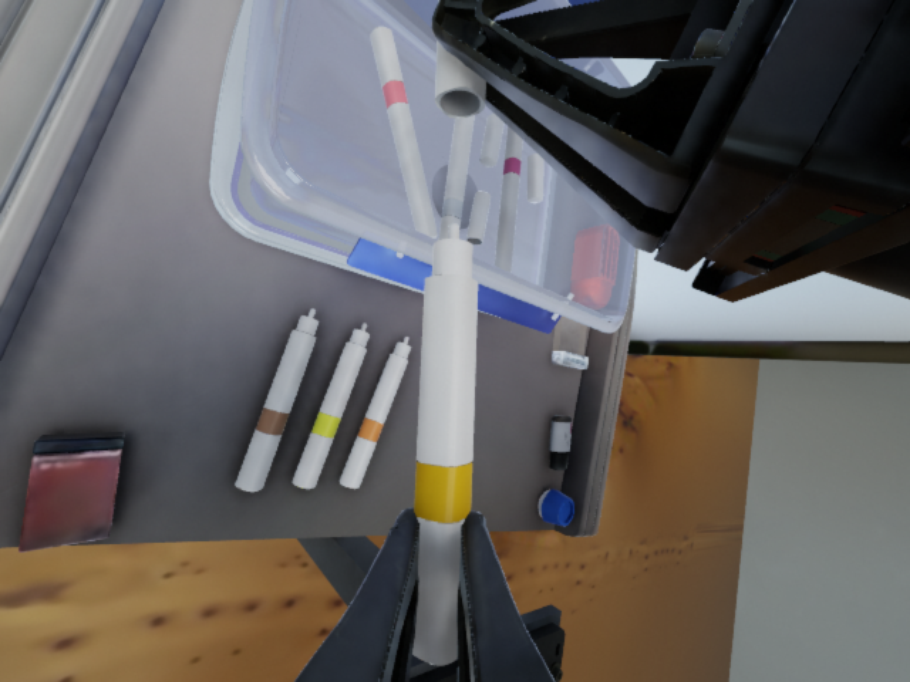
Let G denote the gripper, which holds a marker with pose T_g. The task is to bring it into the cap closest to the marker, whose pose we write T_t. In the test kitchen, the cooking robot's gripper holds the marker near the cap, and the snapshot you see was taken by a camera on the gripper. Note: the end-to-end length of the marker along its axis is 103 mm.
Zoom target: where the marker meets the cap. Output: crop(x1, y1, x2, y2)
crop(260, 30, 630, 400)
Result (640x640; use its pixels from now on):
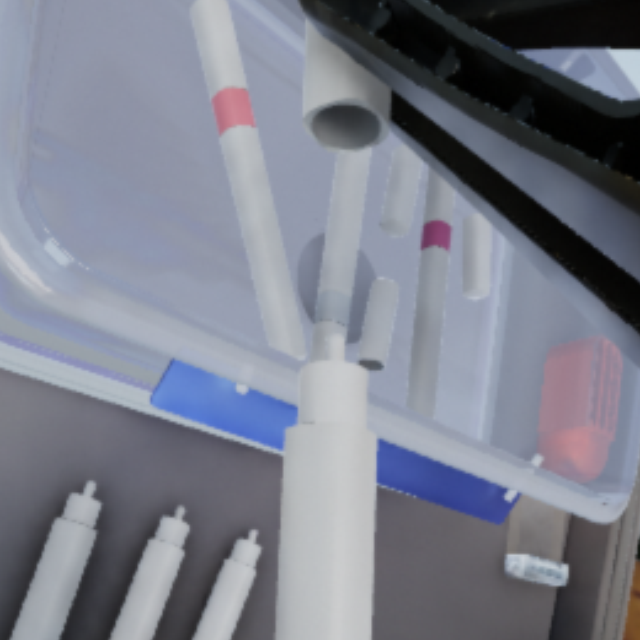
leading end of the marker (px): (335, 333)
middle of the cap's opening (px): (346, 127)
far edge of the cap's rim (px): (345, 148)
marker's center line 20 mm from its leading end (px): (330, 463)
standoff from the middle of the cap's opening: 34 mm
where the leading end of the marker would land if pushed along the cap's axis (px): (343, 112)

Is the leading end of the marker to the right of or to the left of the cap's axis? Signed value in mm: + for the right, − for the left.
-1

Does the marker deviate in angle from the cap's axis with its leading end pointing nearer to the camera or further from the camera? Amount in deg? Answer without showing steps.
6° further

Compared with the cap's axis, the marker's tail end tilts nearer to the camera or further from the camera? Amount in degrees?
6° nearer

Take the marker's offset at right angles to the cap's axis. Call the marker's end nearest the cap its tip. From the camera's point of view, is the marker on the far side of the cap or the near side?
The near side

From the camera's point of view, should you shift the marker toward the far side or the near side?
The far side
